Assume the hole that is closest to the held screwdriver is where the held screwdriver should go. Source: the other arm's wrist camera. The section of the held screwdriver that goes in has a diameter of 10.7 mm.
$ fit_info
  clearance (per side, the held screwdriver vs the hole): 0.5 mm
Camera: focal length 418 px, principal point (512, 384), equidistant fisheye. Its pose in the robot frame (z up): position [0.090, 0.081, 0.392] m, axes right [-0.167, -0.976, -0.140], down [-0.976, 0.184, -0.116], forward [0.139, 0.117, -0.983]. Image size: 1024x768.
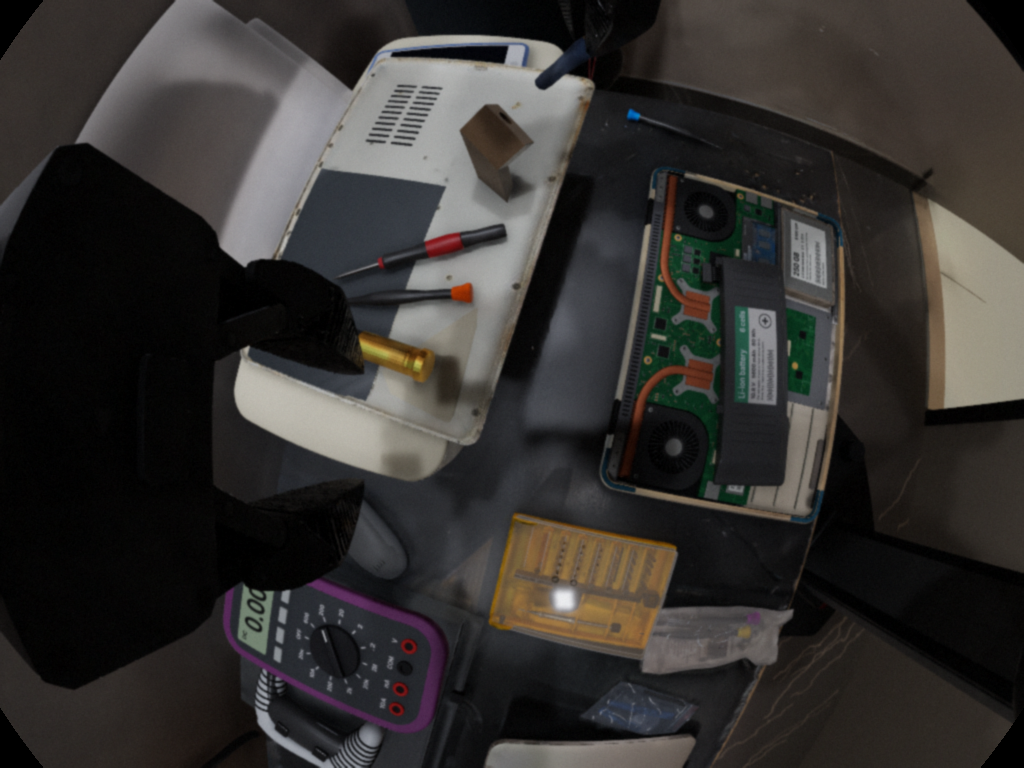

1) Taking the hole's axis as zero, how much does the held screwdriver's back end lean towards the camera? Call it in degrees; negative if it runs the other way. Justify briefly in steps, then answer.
If it were straight, the held screwdriver would be seen about 82° from end-on
It's seen about 83° from end-on
Its back end leans 83 - 82 = 1° farther from the camera, so its leading end points closer to the camera
=> -1
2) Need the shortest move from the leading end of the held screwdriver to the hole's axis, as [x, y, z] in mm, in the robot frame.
[2.3, -1.5, -3.2]
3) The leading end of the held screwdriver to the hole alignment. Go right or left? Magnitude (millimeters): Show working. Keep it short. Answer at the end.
Leading end at (537, 87), hole at (505, 118)
Gap along the axis ≈ 31.5 mm
Pushed straight in, it lands at (503, 117)
Its miss has a component of 1.9 px left
Scale that way ≈ 1.46 px/mm
Offset = 1.9 / 1.46 = 1.3 mm
=> 1.3 mm right
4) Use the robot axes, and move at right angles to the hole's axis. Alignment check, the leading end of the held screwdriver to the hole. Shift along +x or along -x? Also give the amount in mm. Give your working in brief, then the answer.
Move right ≈ 1.3 mm, along [-0.61, -0.53, -0.59]
Move farther from the camera ≈ 4.1 mm, along [0.77, -0.20, -0.61]
x: 1.3 × -0.61 + 4.1 × 0.77 = 2.4 mm
=> 2.4 mm +x
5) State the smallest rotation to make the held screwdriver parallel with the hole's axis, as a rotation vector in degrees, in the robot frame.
[-1, 0, 0]
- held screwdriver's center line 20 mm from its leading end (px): (560, 67)
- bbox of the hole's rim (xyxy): [499, 112, 511, 124]
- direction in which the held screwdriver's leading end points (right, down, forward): [-0.70, 0.42, 0.58]
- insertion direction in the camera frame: [-0.70, 0.41, 0.59]
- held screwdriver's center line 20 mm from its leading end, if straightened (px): (560, 67)
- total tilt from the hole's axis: 1 deg
